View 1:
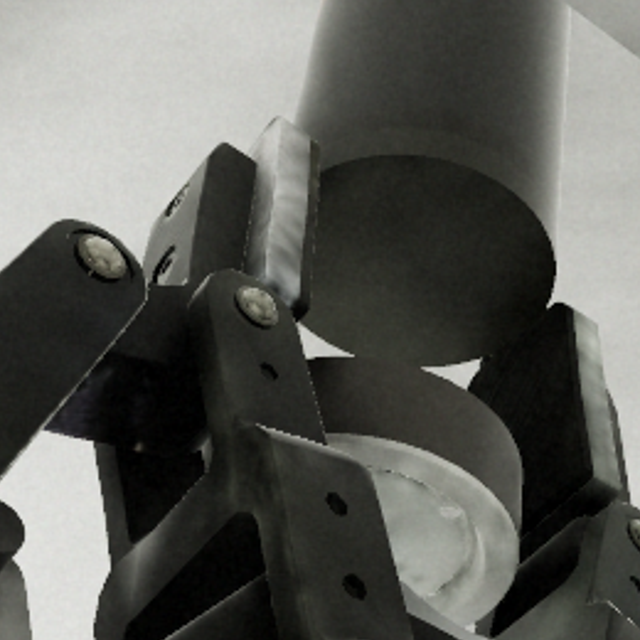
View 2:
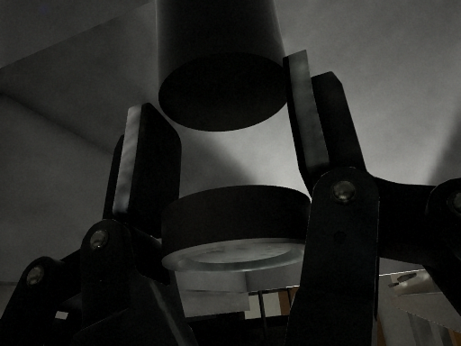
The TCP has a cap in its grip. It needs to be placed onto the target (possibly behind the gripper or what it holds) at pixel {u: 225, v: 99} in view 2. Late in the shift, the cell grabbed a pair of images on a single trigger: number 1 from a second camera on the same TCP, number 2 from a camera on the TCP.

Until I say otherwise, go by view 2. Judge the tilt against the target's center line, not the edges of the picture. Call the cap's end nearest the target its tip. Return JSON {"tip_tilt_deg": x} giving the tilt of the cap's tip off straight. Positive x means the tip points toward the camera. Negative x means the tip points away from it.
{"tip_tilt_deg": -2}
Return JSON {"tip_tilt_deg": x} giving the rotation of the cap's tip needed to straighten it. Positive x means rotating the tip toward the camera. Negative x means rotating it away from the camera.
{"tip_tilt_deg": 2}
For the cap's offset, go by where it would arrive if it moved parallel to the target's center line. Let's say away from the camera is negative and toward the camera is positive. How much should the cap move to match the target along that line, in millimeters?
+3.3 mm
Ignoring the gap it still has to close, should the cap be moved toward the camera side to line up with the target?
Yes
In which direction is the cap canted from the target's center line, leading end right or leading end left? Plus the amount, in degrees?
Right, 1 degree
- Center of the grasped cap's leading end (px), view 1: (359, 470)
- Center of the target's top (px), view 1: (409, 268)
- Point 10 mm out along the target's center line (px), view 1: (402, 320)
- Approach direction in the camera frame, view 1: [0.11, -0.77, 0.63]
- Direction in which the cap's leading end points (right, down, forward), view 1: [0.09, -0.75, 0.66]
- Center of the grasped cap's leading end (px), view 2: (236, 213)
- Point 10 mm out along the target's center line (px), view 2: (229, 127)
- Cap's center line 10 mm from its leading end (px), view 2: (239, 249)
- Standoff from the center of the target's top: 35.1 mm
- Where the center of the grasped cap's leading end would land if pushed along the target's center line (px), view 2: (224, 105)
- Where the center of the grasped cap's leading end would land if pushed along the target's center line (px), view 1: (387, 274)
